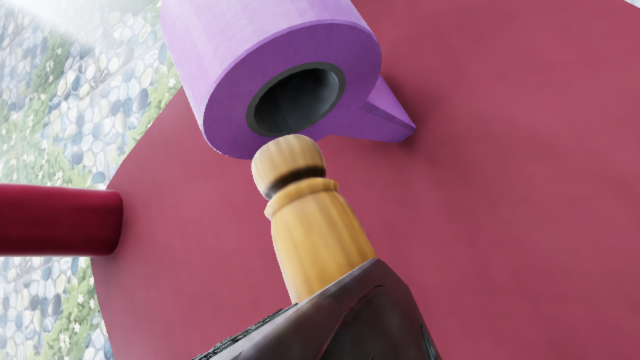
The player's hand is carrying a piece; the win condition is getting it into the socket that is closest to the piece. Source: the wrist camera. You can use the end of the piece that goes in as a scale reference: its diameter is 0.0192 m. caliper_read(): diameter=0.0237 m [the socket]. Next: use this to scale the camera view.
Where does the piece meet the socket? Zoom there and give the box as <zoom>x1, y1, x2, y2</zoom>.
<zoom>120, 0, 440, 320</zoom>
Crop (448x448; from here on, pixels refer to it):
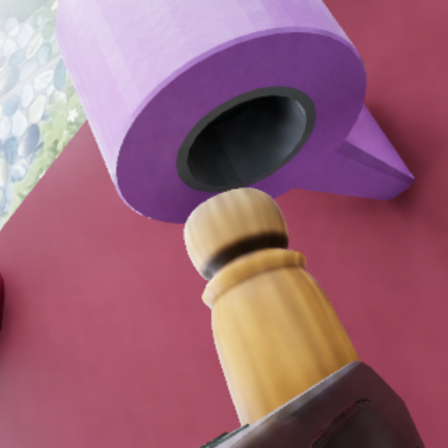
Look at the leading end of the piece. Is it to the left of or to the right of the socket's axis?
Left
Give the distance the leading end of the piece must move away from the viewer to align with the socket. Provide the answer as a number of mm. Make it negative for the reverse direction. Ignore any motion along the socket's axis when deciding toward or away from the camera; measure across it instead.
-4
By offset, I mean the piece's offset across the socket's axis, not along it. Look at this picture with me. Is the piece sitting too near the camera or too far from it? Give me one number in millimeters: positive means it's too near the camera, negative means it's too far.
-4 mm
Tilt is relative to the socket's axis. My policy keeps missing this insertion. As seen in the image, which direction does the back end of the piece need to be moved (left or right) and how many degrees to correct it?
Right, 4 degrees
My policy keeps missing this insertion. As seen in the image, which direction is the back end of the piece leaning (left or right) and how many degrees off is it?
Left, 4 degrees
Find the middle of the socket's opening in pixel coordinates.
[248, 144]
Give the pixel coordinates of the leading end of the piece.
[226, 211]
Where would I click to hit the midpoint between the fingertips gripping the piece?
[278, 393]
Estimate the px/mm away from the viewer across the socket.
3.1
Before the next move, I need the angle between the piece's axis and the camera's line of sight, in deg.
63
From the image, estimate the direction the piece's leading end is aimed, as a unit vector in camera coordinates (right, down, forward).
[-0.38, -0.85, 0.36]
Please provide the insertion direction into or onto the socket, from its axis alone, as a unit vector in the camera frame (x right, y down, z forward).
[-0.43, -0.82, 0.37]
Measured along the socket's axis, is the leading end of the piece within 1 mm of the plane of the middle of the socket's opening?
No
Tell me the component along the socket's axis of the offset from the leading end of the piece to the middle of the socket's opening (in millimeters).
8
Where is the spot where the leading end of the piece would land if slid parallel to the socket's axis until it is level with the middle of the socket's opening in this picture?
[209, 176]
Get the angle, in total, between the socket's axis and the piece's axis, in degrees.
4
